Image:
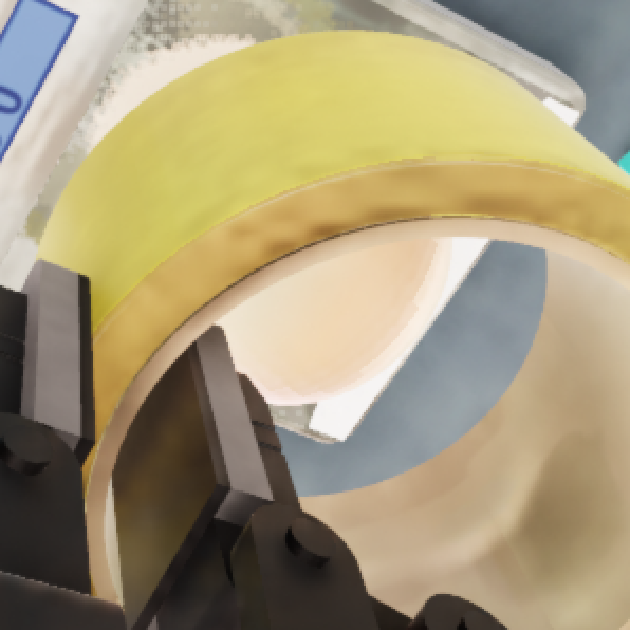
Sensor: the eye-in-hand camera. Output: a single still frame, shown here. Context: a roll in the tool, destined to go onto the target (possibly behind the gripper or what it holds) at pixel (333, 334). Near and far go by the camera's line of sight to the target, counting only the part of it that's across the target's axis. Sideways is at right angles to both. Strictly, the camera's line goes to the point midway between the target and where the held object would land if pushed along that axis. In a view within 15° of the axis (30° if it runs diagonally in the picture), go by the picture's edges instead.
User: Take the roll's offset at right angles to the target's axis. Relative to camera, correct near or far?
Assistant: Far
